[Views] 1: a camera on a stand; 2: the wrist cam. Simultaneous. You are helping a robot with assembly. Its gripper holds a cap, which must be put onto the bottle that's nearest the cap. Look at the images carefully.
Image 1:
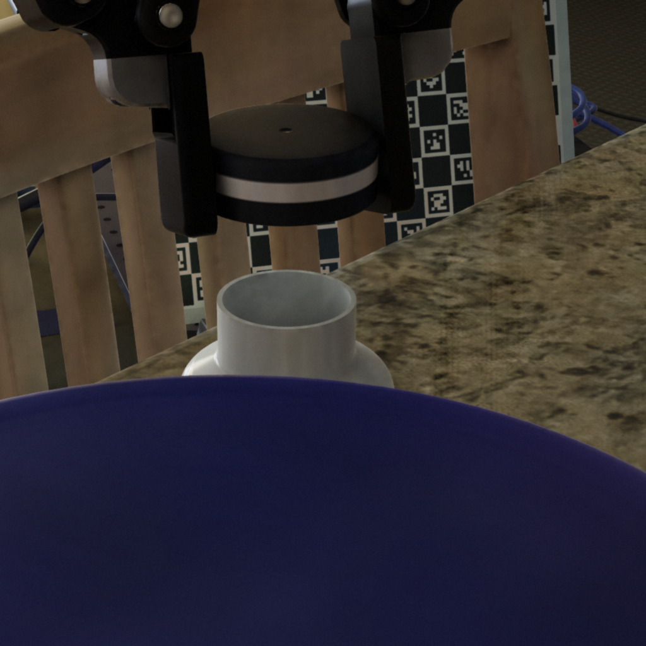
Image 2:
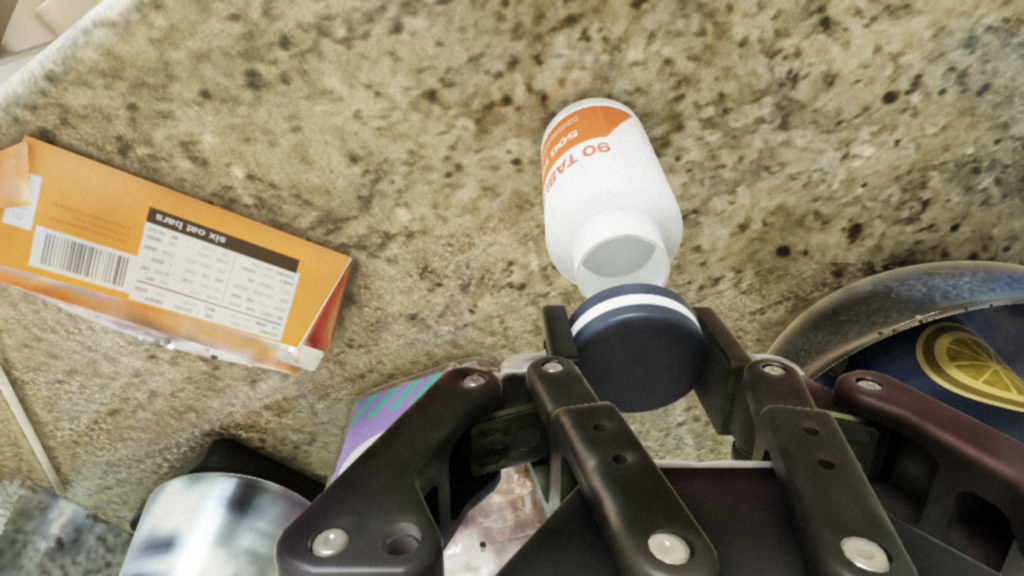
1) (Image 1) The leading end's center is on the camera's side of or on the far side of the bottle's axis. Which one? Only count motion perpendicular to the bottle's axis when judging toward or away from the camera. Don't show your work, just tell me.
camera's side

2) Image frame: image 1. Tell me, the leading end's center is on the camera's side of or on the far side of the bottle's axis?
camera's side

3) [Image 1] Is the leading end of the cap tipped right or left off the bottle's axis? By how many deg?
0°

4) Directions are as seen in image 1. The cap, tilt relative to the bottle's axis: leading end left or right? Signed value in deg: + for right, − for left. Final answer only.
0
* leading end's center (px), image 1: (286, 193)
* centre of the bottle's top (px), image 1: (286, 298)
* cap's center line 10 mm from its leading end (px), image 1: (285, 149)
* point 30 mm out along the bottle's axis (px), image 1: (286, 174)
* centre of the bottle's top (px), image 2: (622, 273)
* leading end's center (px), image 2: (629, 334)
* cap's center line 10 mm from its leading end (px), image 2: (635, 358)
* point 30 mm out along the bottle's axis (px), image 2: (637, 334)
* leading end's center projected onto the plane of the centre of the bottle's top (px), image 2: (617, 281)
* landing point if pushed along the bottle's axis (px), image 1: (286, 304)
